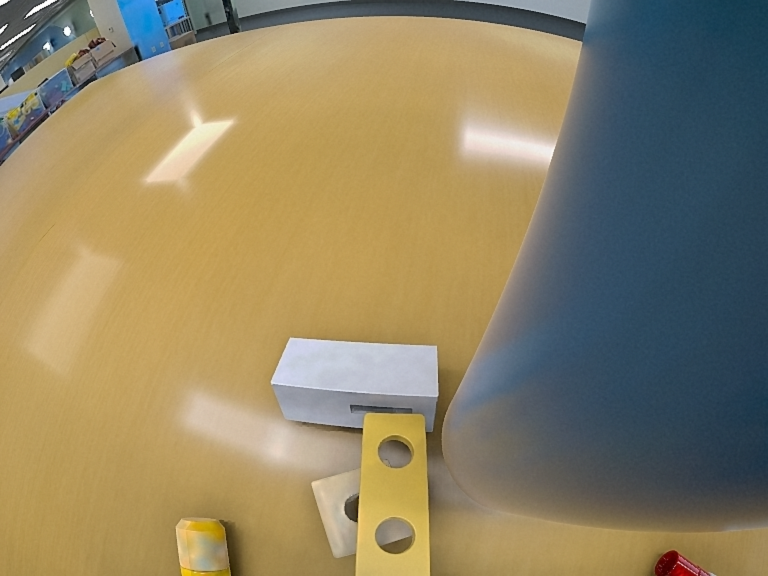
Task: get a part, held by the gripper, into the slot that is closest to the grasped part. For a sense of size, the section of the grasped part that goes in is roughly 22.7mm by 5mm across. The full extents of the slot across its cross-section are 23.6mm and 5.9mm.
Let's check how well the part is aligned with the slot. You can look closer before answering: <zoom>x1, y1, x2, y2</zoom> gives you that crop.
<zoom>250, 326, 500, 576</zoom>
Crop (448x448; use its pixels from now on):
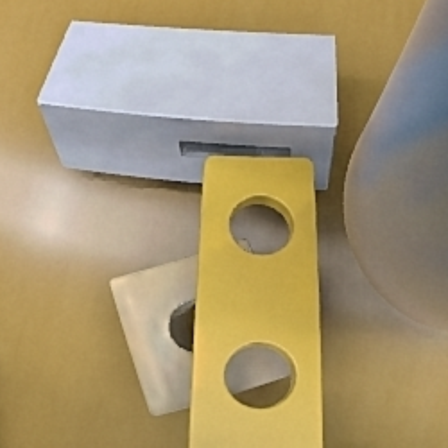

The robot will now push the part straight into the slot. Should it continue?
No. Tilt the part's tail end 4° left and 8° to the near side, pivoting on its leading end. Turn it 7° counterclockwise, as seen from its tail end. Shift the part 5.3 mm left and 0.6 mm to the far side. Then guide it straight in.
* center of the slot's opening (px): [234, 152]
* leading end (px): [259, 159]
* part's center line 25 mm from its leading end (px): [257, 273]
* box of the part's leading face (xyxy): [206, 150, 313, 167]
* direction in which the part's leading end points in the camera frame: [0.03, -0.67, 0.74]
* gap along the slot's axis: 1.5 mm
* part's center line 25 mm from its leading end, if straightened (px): [249, 266]
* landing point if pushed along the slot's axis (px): [260, 153]
